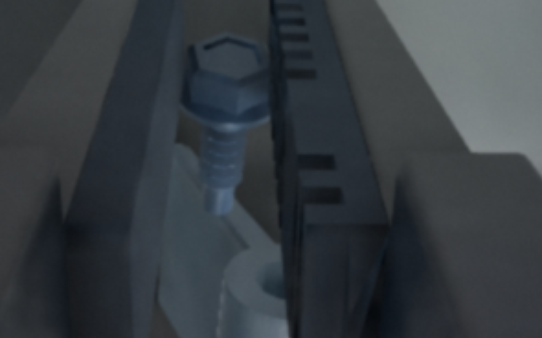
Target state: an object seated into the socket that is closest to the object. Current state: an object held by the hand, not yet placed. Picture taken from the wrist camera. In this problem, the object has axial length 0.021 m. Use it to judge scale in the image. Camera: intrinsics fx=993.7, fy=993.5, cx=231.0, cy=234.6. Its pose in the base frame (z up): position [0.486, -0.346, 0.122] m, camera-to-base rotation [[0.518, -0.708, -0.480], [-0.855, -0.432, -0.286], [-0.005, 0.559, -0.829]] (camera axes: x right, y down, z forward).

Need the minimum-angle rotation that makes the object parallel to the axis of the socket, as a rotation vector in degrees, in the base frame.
[-5, 10, -1]
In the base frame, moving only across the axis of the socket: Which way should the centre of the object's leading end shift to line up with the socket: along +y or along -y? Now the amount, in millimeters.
-y, 8 mm
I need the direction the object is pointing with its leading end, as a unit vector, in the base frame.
[-0.88, -0.44, -0.18]
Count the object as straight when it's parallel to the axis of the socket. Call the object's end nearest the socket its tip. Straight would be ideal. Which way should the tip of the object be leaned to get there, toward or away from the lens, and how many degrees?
Toward the lens, 11°
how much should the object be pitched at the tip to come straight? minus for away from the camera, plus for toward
+11°
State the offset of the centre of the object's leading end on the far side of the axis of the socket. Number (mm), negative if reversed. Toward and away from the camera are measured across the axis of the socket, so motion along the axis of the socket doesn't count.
-3
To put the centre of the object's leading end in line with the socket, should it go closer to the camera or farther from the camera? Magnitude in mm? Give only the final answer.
farther, 3 mm
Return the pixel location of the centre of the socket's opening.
(288, 280)
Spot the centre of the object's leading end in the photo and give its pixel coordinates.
(216, 214)
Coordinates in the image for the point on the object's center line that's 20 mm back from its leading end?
(231, 61)
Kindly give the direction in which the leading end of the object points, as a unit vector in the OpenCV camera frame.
[-0.08, 0.71, 0.70]
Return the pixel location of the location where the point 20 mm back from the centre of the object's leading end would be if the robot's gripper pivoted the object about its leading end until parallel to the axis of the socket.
(234, 43)
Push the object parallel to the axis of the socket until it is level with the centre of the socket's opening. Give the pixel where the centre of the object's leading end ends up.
(208, 284)
